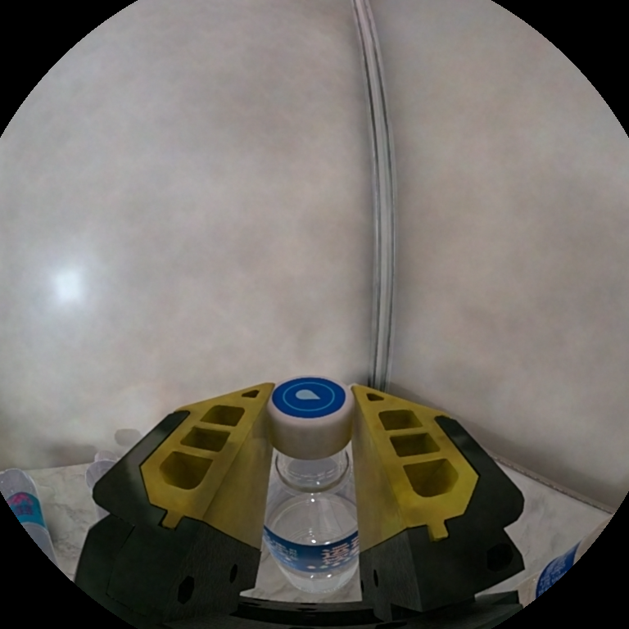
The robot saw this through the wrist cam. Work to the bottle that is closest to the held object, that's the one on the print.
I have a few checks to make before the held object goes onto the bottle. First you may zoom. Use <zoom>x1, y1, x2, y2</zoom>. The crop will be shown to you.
<zoom>230, 370, 360, 500</zoom>
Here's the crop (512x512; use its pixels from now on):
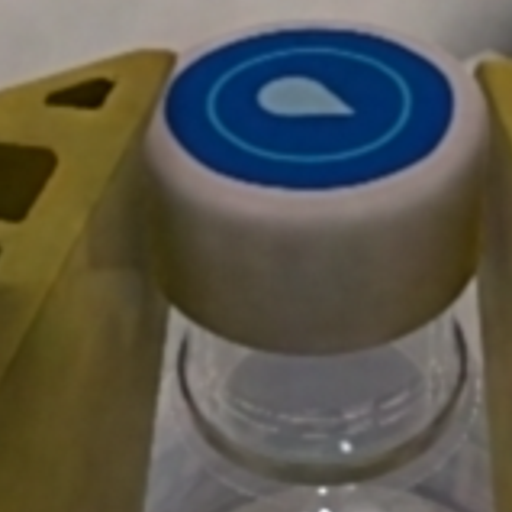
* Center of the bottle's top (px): (316, 264)
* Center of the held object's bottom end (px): (313, 234)
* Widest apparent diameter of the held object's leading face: 337 px
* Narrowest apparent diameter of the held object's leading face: 220 px
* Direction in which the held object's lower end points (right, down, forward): [0.02, 0.96, 0.27]
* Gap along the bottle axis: 5.8 mm
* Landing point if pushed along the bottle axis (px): (316, 277)
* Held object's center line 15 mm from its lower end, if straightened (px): (306, 103)
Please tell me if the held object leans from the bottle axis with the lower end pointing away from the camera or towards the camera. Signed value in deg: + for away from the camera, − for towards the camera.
-1
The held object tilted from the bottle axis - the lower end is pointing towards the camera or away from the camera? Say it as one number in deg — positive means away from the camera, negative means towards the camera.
-1
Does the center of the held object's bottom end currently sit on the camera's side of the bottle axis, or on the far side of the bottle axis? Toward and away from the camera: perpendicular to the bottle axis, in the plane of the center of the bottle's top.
Camera's side
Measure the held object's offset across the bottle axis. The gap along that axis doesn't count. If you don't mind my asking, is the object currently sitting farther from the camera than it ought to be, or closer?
closer
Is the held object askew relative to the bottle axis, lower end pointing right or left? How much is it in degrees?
Left, 1 deg
